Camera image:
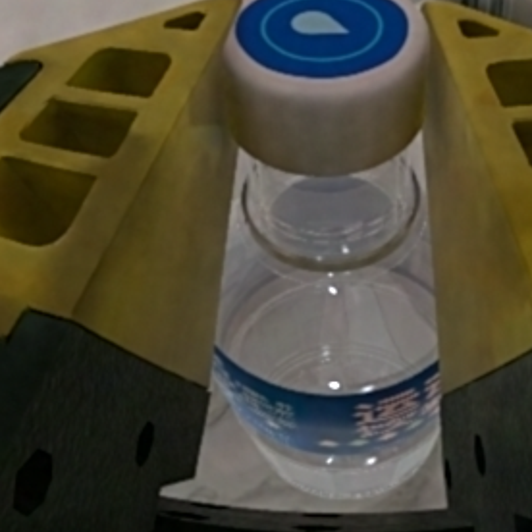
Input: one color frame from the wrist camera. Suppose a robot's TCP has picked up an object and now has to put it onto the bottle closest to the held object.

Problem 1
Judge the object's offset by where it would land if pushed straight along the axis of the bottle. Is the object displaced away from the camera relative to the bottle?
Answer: Yes
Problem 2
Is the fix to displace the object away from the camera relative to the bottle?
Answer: No
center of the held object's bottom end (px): (324, 104)
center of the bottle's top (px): (327, 138)
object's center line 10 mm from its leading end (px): (322, 54)
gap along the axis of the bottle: 5.8 mm
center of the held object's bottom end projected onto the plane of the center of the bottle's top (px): (326, 130)
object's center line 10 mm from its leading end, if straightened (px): (321, 54)
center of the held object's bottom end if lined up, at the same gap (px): (325, 112)
